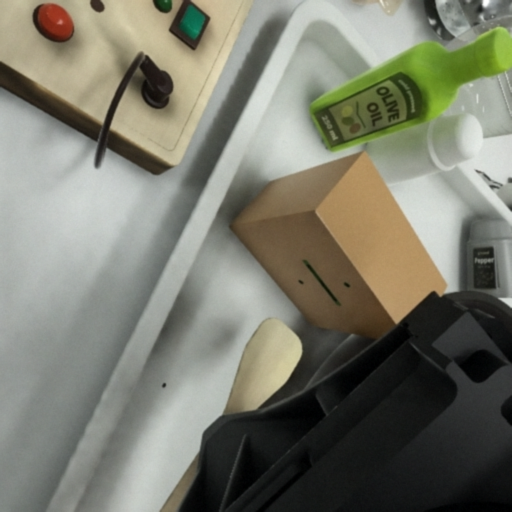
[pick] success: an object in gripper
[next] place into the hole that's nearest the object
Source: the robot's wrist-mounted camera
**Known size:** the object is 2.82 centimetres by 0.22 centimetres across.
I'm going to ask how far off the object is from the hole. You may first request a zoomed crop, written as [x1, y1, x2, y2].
[170, 210, 420, 460]
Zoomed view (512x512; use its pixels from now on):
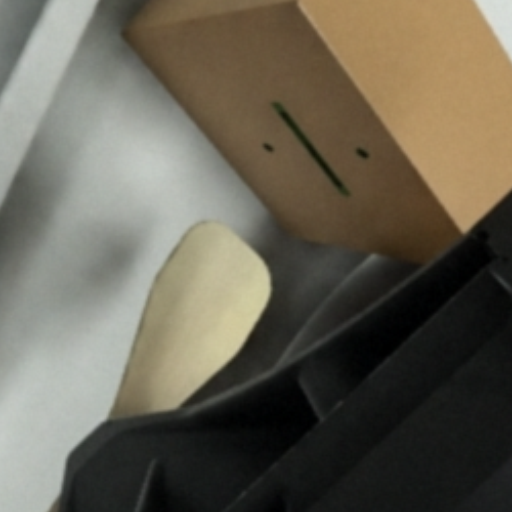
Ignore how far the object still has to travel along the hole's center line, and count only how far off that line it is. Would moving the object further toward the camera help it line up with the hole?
Yes
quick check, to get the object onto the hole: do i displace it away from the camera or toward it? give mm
toward the camera, 2.6 mm
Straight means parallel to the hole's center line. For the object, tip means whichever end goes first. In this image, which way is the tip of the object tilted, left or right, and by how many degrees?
Left, 4 degrees
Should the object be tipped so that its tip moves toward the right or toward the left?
Its tip should move toward the right.
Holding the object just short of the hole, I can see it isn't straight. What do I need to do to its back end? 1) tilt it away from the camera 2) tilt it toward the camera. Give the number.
1
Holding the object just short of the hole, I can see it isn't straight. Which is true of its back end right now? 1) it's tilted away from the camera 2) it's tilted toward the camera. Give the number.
2
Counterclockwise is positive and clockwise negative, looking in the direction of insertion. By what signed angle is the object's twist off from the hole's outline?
+11°
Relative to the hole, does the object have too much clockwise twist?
No.
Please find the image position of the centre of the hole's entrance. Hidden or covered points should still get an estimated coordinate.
(311, 150)
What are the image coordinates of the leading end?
(243, 242)
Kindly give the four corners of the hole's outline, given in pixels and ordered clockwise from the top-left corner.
(277, 111), (285, 111), (344, 187), (336, 186)
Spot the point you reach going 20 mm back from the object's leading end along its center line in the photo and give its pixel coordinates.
(202, 306)
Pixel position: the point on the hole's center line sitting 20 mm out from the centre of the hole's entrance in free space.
(270, 207)
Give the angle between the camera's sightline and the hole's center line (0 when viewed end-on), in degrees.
64
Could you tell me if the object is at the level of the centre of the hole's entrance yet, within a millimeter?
no
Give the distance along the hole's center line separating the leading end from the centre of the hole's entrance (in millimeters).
31.1
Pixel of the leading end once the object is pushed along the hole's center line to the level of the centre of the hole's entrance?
(308, 153)
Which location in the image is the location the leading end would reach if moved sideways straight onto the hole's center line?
(245, 240)
